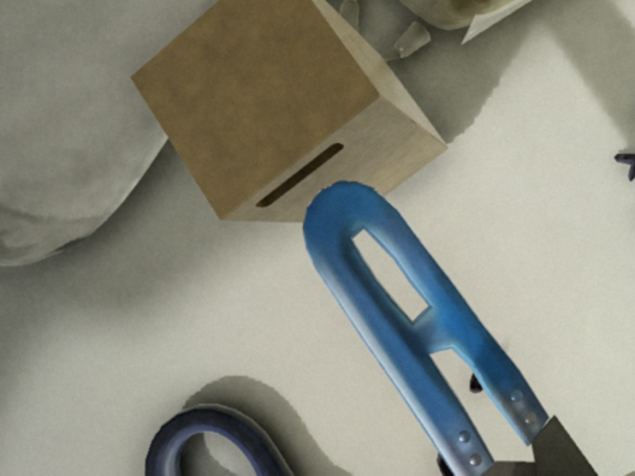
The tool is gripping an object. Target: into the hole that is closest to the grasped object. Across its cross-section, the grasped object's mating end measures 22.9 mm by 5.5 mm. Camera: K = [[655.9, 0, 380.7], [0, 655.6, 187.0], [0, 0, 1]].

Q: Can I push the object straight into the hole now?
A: Not yet. Tilt the object's tail end 3.4 deg towards the camera, pivoting on its leading end. Twist it 17.2 deg counterclockwise, as seen from its tail end. Move the object 2.5 mm left and 6.0 mm away from the camera. Then guide it straight in.
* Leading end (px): x=322, y=189
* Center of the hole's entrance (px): x=299, y=175
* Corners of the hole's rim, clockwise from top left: x=252, y=206, x=335, y=141, x=346, y=145, x=266, y=207
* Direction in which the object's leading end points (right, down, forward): [-0.58, -0.80, 0.14]
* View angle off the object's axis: 79.0 deg
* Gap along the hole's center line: 7.4 mm
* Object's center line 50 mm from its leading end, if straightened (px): x=450, y=379
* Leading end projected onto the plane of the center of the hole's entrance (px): x=304, y=163
